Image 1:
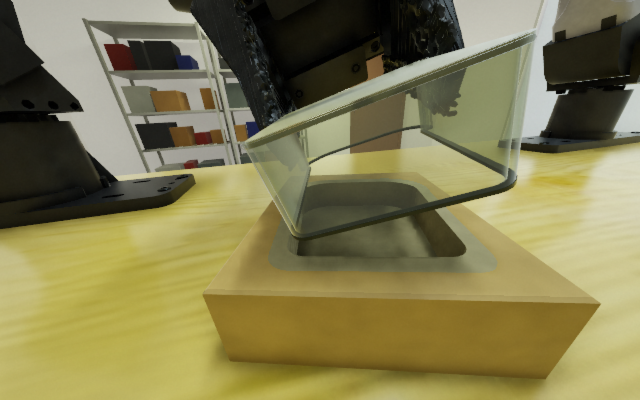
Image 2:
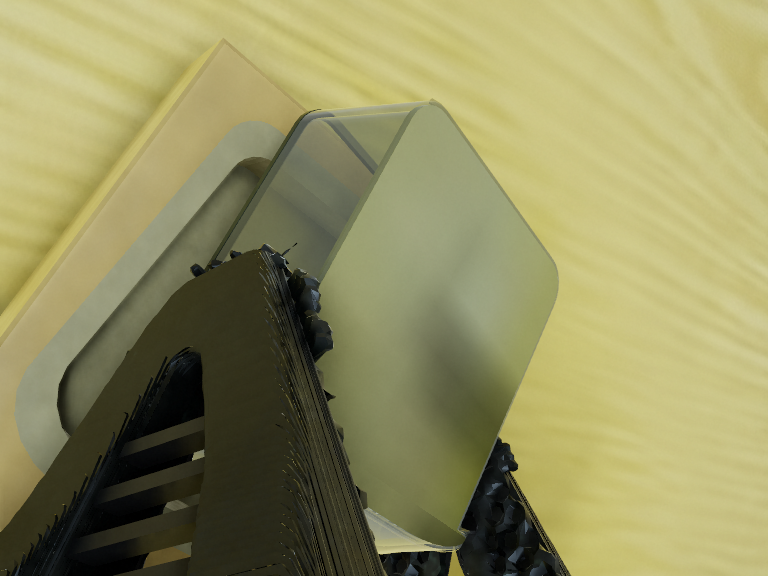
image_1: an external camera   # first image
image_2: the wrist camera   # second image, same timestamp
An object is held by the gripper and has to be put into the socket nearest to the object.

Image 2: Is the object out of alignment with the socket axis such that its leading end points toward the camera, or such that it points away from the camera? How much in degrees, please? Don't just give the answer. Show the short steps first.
Leading end at (317, 335)
20 mm back along its center line: (408, 356)
If it were straight, that would be at (375, 350)
The difference has a component of 36.7 px away from the camera
At about 6.08 px/mm, that's 36.7 / 6.08 = 6.0 mm
Its rear end leans asin(6.0 / 20) = 17° that way, so its leading end points toward the camera
=> toward, 17 deg
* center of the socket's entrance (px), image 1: (361, 206)
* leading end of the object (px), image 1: (369, 166)
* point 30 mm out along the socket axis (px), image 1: (363, 126)
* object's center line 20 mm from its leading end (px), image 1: (354, 104)
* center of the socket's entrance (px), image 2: (265, 359)
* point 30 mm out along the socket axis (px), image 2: (336, 386)
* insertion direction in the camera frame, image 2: [-0.48, -0.05, 0.88]
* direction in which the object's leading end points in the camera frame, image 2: [-0.72, -0.10, 0.69]
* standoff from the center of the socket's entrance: 17.6 mm
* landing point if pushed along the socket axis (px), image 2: (278, 326)
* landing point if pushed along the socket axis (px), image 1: (367, 213)
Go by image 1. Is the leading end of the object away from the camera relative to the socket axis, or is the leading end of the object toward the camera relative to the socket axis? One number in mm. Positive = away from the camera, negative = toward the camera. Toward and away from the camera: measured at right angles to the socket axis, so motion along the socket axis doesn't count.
-6.1
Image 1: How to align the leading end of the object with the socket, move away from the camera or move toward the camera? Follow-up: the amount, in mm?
away, 6.1 mm
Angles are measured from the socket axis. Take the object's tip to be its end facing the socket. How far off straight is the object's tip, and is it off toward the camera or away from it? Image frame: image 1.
9°, away from the camera
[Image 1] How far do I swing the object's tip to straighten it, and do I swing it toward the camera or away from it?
9°, toward the camera
